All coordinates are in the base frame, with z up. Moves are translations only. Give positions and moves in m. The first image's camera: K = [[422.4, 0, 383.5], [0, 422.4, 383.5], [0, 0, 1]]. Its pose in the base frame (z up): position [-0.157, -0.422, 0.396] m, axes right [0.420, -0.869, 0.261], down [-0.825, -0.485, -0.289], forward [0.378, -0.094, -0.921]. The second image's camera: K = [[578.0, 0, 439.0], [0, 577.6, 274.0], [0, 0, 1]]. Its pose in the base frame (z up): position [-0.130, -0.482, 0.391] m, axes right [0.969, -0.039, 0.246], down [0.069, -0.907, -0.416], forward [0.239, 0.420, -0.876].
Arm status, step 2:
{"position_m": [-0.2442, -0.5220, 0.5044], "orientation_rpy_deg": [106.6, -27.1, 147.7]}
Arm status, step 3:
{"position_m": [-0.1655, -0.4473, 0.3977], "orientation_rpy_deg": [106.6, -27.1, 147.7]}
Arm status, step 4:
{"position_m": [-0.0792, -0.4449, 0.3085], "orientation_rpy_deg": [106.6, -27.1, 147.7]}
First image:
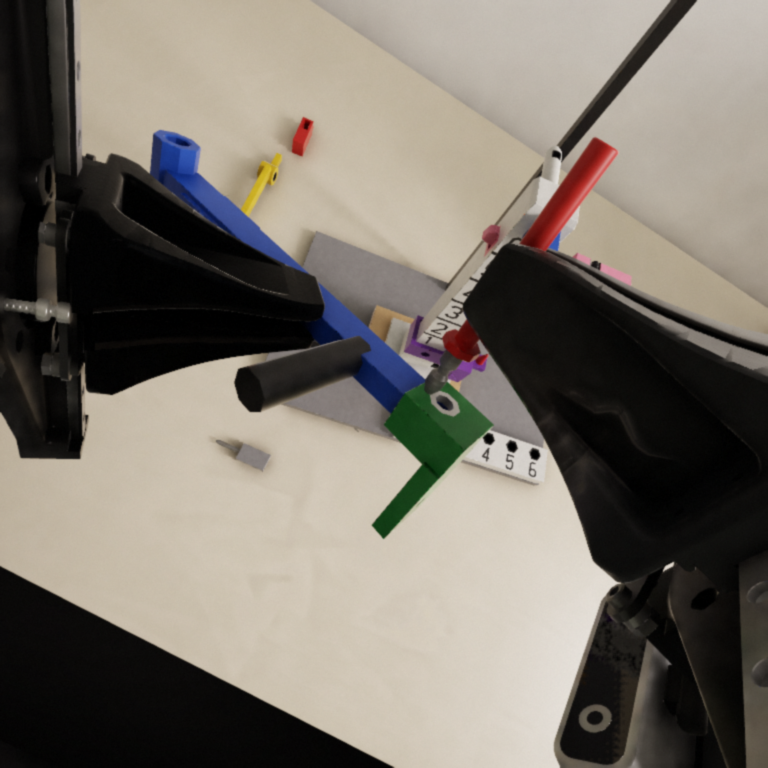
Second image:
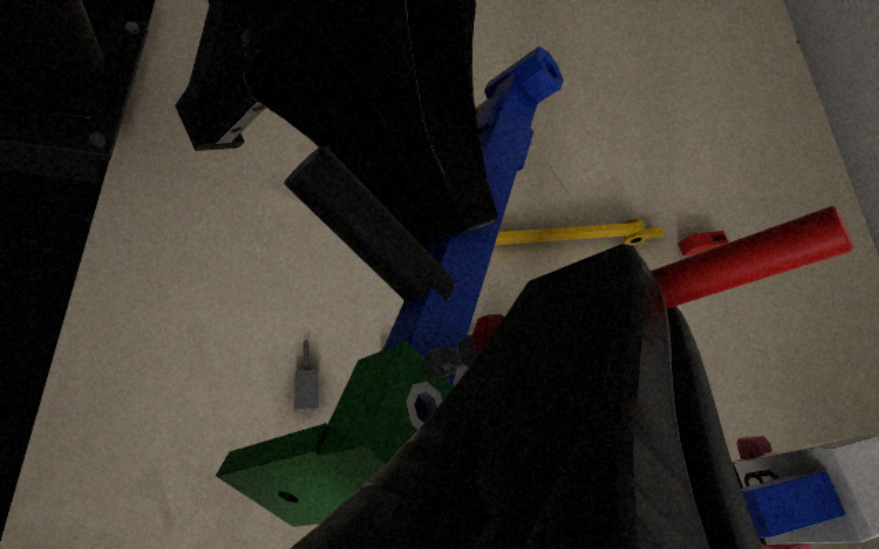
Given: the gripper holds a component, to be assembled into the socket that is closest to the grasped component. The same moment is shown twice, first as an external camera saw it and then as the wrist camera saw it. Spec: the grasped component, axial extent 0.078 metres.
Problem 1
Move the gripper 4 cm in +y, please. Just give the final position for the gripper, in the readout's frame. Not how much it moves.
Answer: [-0.0792, -0.4049, 0.3085]
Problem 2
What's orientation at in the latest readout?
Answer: [106.6, -27.1, 147.7]
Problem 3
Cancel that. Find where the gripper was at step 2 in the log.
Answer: [-0.2442, -0.5220, 0.5044]
